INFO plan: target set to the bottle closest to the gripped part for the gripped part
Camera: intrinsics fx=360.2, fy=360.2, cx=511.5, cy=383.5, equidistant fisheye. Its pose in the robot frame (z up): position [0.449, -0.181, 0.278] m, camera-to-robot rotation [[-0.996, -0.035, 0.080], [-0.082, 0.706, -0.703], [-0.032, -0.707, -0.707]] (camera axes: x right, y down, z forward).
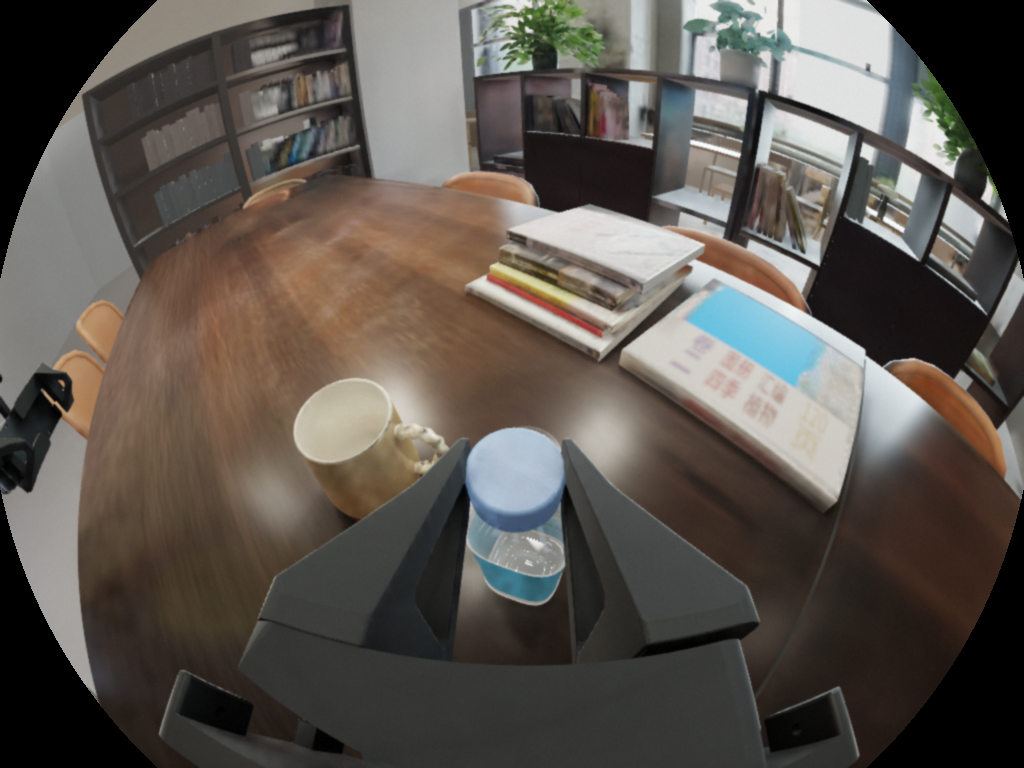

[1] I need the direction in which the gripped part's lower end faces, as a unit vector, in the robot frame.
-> [0.02, -0.07, -1.00]
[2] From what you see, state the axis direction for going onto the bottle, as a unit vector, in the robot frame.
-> [0.00, 0.00, -1.00]
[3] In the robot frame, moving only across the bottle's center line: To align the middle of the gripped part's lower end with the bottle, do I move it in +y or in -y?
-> -y
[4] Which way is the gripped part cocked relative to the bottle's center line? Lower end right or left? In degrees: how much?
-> 0.7° left
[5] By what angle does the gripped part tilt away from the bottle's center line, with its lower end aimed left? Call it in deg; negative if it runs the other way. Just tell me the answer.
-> 0.7
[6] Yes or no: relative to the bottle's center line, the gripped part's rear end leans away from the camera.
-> No
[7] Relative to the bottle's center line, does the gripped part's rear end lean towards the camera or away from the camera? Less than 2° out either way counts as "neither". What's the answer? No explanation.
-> Towards
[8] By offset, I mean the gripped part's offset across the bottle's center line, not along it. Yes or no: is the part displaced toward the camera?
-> Yes
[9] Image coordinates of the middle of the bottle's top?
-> (526, 453)
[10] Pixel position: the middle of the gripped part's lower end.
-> (515, 489)
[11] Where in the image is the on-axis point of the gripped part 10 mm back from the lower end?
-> (515, 476)
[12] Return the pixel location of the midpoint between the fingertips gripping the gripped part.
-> (515, 452)
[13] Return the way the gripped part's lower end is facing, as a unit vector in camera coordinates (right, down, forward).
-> [0.02, 0.65, 0.76]
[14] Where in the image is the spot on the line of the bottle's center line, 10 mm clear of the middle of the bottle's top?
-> (526, 437)
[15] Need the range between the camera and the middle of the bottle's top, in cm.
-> 13.4 cm
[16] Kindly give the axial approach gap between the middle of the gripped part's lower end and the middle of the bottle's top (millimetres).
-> 4.4
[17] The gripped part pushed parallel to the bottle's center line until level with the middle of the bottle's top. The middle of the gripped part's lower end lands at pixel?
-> (516, 495)
